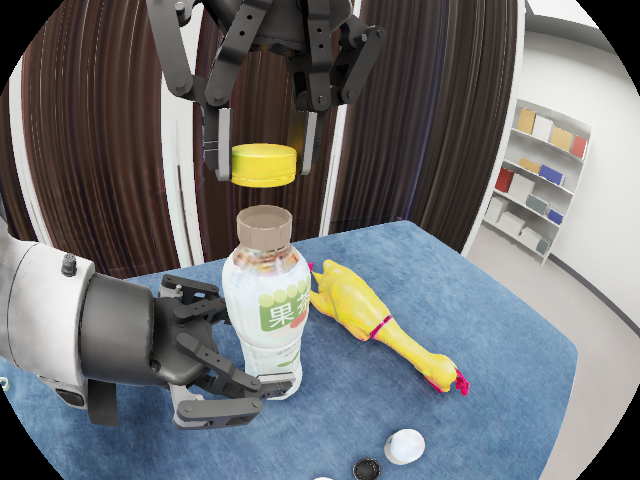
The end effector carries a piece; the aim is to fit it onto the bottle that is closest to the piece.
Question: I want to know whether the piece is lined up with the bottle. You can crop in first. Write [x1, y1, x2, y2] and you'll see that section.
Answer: [200, 100, 340, 240]
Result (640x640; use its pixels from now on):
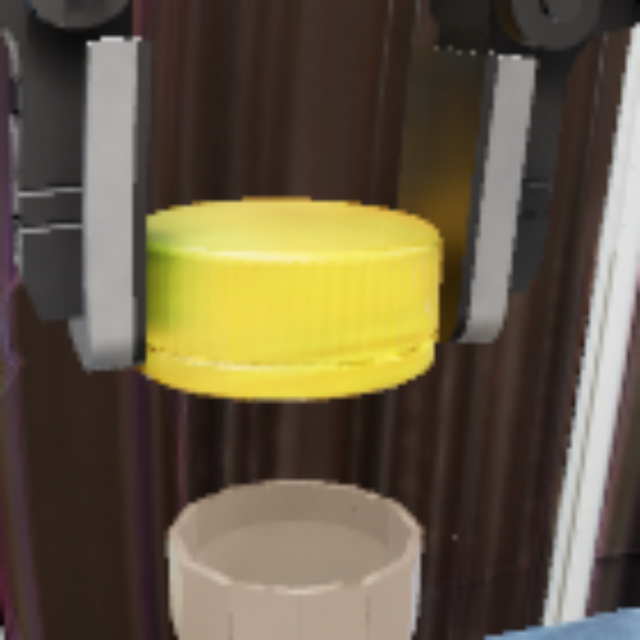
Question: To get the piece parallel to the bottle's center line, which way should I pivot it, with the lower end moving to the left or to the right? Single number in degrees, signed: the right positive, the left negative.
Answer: 0
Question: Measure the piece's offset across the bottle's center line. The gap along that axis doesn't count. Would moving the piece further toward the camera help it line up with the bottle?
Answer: Yes
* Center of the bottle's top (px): [295, 531]
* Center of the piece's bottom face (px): [280, 351]
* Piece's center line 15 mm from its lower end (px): [284, 236]
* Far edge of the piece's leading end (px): [283, 311]
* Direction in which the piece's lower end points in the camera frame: [-0.11, 0.85, 0.51]
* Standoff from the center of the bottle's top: 22.7 mm
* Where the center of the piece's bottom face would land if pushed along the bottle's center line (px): [277, 511]
